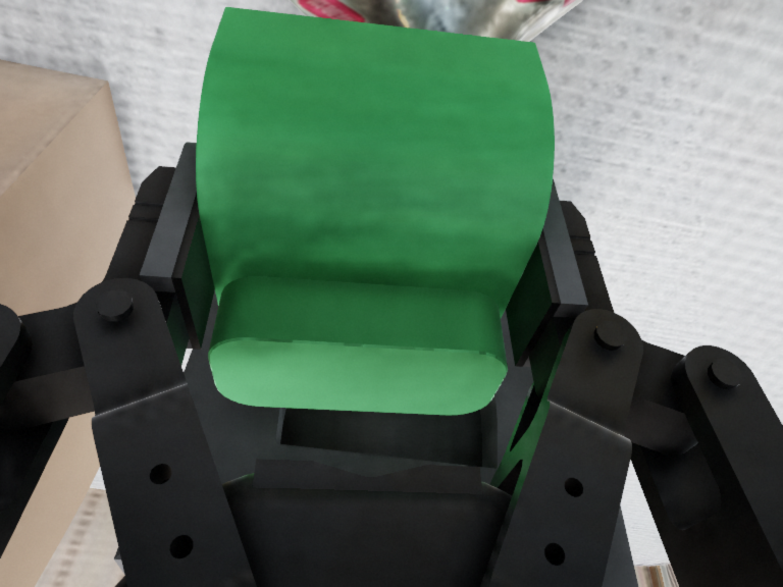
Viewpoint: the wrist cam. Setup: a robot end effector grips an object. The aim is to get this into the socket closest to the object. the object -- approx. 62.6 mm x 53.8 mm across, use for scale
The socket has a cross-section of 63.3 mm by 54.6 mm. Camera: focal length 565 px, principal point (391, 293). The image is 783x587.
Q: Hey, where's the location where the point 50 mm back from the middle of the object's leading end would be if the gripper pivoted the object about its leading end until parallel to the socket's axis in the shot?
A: (378, 150)
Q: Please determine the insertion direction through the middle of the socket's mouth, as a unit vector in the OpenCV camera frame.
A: [-0.13, 0.67, 0.73]
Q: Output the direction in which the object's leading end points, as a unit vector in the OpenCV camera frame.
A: [-0.12, 0.60, 0.79]
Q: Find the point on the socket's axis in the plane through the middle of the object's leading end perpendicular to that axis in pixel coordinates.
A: (407, 308)
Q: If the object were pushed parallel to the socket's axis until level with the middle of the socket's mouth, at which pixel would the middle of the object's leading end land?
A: (349, 381)
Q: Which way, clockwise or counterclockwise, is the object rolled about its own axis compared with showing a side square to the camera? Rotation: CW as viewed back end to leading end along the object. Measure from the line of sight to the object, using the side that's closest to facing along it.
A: Counterclockwise
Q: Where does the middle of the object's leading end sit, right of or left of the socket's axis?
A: Left
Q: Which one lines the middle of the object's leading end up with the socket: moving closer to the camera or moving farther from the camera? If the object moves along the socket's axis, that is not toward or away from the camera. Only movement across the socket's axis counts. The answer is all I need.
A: Farther
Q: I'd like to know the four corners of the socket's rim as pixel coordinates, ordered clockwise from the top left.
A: (303, 295), (489, 318), (501, 469), (270, 443)
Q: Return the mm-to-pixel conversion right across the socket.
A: 3.3
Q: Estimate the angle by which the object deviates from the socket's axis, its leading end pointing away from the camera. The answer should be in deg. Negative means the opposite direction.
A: +5.4
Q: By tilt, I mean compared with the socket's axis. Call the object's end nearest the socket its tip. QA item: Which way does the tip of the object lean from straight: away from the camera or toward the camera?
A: The tip leans 5.4° away from the camera.
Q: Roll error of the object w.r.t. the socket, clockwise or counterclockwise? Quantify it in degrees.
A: Counterclockwise, 4.4°
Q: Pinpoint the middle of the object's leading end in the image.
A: (357, 315)
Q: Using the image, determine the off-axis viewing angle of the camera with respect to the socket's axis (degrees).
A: 35.3°
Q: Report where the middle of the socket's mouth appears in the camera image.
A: (392, 373)
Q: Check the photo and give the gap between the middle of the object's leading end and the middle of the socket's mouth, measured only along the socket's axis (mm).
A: 31 mm
